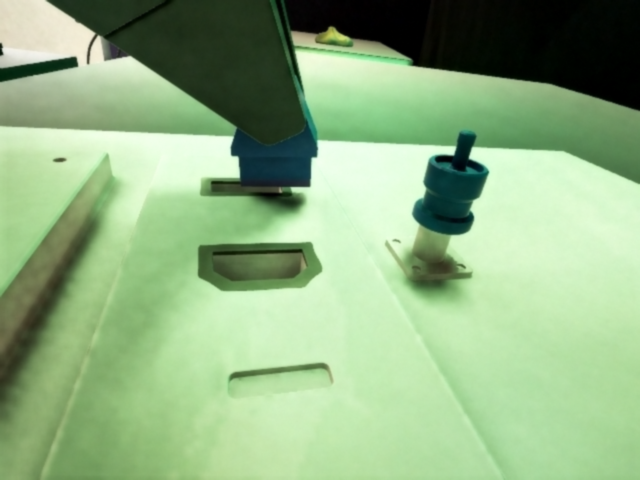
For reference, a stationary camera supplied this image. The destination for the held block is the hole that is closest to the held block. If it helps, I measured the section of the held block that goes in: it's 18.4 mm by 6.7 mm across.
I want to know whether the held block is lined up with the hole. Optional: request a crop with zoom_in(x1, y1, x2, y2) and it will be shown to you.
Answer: zoom_in(210, 50, 410, 250)
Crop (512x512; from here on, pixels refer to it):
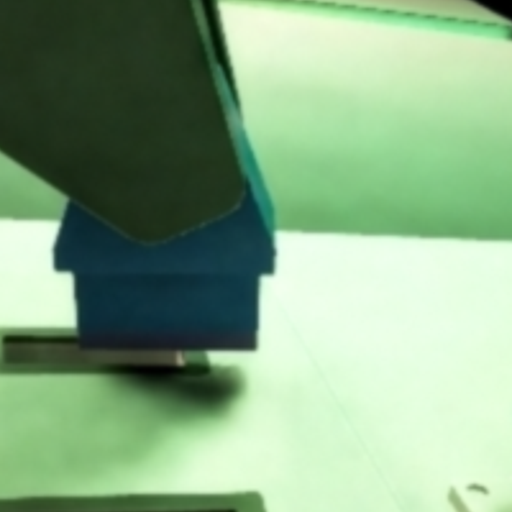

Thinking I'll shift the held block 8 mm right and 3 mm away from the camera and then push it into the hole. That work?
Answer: Not yet. That move goes the wrong way. Tilt the held block's top 5.0° right and 9.6° away from the camera, pivoting on its leading end. Twist it 10.2° counterclockwise, as seen from its top. Shift the held block 8 mm left and 3 mm away from the camera. Then slide it straight in.

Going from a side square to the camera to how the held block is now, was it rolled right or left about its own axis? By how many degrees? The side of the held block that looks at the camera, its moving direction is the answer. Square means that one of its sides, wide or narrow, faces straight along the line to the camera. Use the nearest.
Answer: left, 4.3°
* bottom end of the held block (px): x=170, y=333
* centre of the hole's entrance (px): x=94, y=350
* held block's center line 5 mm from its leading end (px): x=168, y=291
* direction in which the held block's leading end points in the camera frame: [-0.04, 0.75, 0.66]
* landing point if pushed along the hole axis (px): x=168, y=364
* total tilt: 10.8°
